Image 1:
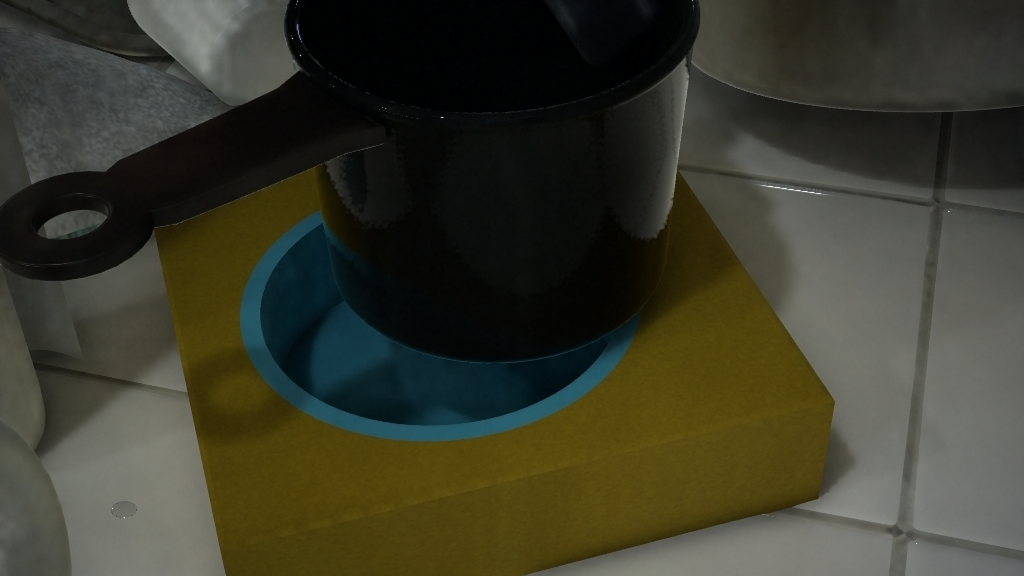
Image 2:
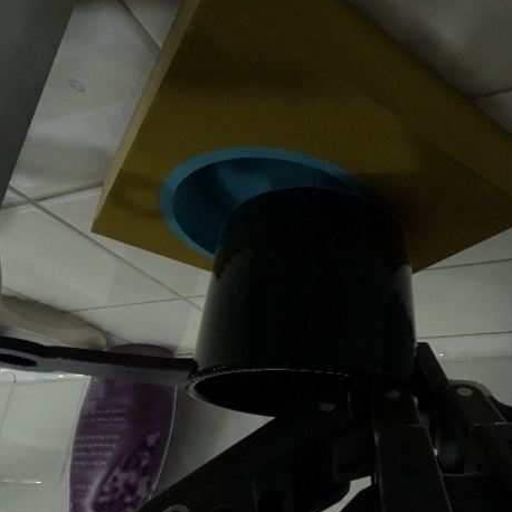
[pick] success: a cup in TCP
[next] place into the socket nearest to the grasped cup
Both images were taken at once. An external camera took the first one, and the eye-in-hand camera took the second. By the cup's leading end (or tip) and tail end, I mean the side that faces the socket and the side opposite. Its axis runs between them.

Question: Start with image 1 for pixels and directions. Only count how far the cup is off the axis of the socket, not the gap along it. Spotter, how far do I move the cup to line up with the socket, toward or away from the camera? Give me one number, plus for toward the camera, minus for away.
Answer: +8 mm

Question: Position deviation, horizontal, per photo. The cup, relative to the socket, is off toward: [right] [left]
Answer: Right

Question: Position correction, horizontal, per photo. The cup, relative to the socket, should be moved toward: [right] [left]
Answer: Left
